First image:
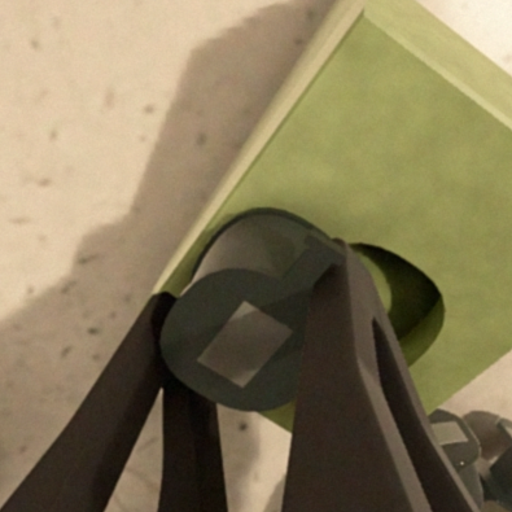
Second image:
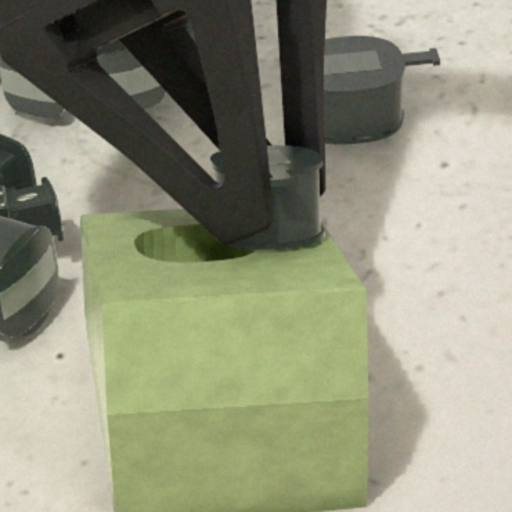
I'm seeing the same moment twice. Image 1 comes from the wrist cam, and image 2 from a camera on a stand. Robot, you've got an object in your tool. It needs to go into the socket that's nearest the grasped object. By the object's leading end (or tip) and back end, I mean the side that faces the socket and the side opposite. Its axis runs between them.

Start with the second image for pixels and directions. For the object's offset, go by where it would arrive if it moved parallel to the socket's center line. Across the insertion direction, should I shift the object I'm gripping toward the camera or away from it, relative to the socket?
I should shift it toward the camera.

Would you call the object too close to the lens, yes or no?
No

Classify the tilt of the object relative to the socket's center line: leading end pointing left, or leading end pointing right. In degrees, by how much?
0°

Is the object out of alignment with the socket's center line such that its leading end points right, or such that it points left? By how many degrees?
0°

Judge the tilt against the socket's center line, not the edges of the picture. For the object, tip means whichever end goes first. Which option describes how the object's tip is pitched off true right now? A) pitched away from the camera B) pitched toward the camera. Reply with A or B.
B

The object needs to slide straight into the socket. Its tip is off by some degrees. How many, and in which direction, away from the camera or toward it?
2 degrees, toward the camera.

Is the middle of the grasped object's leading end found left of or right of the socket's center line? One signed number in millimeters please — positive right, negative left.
18.7

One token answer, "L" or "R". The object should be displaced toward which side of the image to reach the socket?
L
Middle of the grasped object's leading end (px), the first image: [268, 279]
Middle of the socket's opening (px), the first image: [352, 321]
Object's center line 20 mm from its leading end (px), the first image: [244, 345]
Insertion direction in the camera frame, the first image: [0.19, -0.56, 0.80]
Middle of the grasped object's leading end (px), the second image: [268, 234]
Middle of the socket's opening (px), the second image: [196, 242]
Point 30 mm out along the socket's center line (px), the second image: [192, 129]
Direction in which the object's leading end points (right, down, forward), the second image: [0.05, 0.97, 0.22]
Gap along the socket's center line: 0.4 mm
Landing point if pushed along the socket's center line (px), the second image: [268, 235]
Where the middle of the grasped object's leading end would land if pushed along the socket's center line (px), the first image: [268, 278]

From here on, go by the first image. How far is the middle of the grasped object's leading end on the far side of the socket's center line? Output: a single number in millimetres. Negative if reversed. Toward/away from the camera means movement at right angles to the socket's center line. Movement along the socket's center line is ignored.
-5.3

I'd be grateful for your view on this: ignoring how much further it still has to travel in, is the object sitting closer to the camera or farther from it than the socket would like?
closer
